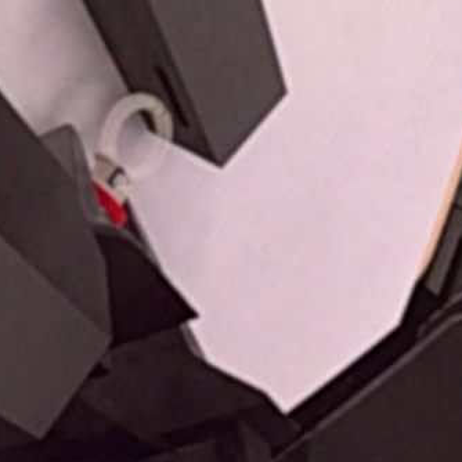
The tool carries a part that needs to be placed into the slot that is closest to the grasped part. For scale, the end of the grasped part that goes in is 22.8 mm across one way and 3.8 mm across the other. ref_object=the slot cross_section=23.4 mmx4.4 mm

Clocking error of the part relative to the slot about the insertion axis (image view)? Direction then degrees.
CCW 8 deg
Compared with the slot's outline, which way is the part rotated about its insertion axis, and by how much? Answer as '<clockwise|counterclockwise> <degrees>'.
counterclockwise 8
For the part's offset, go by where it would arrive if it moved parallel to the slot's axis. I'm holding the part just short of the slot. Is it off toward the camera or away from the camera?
It's off away from the camera.
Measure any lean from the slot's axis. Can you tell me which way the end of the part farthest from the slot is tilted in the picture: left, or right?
Right
